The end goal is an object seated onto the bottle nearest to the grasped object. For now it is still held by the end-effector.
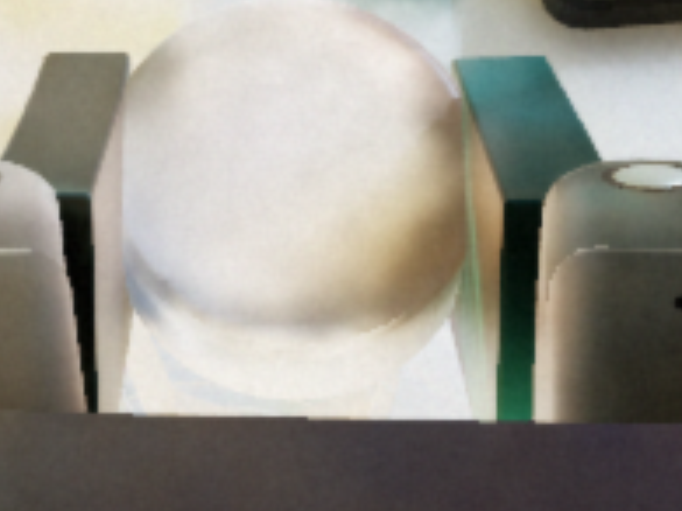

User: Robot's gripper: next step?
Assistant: Swing the object's back end 2° right and 5° farther from the camera, pivoting on its leading end. Move the object 1.2 mm left and 5.1 mm closer to the camera. Then push it straight on.

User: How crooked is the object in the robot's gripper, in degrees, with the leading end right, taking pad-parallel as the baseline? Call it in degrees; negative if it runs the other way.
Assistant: 0
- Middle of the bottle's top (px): [264, 303]
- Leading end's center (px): [290, 231]
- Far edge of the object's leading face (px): [314, 68]
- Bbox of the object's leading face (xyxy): [111, 68, 470, 404]
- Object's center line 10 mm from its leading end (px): [292, 184]
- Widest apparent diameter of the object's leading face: 359 px
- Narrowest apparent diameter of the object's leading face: 333 px
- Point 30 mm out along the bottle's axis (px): [288, 131]
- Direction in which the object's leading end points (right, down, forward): [0.04, 0.36, 0.93]
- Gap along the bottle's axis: 3.2 mm
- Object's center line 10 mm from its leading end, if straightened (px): [299, 176]
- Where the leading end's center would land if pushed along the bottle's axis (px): [287, 247]
